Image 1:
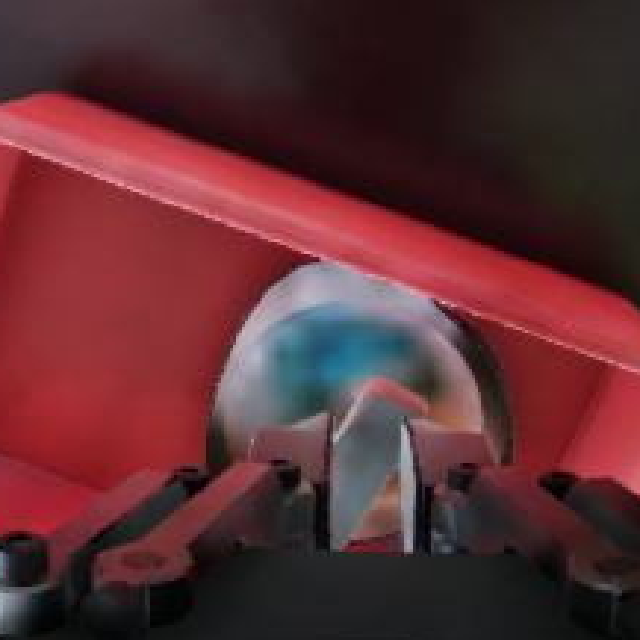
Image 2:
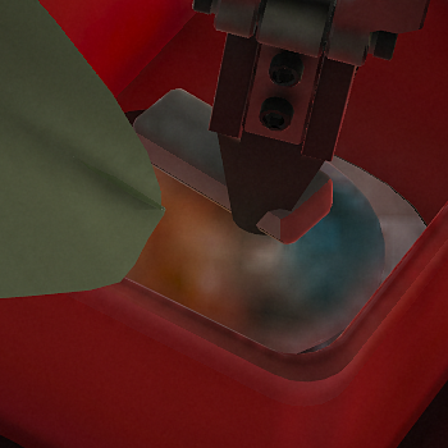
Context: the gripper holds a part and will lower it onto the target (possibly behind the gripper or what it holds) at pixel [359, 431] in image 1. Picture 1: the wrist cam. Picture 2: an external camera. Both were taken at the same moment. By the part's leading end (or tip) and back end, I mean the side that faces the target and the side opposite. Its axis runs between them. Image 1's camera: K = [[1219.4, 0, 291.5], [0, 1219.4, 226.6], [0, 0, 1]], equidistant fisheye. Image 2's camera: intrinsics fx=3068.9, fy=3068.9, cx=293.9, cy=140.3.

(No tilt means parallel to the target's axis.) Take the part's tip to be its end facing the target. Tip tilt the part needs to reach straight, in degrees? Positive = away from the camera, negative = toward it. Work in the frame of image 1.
+3°

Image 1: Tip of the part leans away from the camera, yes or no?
No

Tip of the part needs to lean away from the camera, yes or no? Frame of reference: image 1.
Yes
